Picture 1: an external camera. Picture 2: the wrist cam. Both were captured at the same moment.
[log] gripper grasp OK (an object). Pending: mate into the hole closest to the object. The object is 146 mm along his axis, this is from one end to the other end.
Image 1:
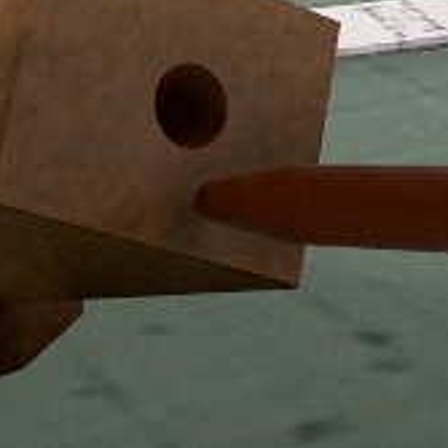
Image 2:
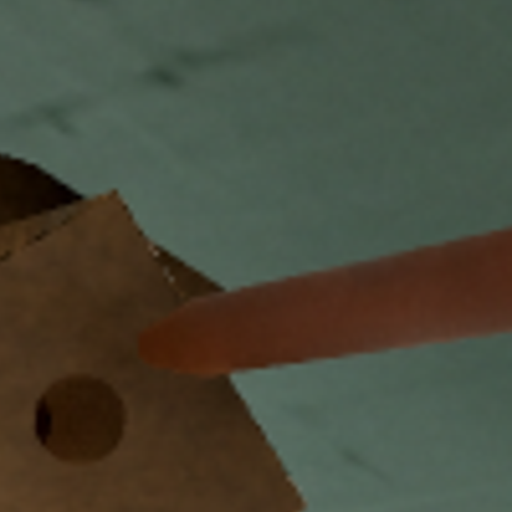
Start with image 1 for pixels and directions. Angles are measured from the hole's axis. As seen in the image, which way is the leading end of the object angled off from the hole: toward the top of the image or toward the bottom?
top

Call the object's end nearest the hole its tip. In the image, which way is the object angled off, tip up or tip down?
Tip up

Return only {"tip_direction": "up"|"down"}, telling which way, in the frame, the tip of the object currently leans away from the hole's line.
{"tip_direction": "up"}

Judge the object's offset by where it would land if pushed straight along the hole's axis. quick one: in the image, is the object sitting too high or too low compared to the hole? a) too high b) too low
b

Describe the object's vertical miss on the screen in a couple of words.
Too far down

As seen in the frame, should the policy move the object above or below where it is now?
Above

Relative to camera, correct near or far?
Far

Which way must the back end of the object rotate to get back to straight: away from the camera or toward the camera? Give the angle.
Away from the camera, 2°

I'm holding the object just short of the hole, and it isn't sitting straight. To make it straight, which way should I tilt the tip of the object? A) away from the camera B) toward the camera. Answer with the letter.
B
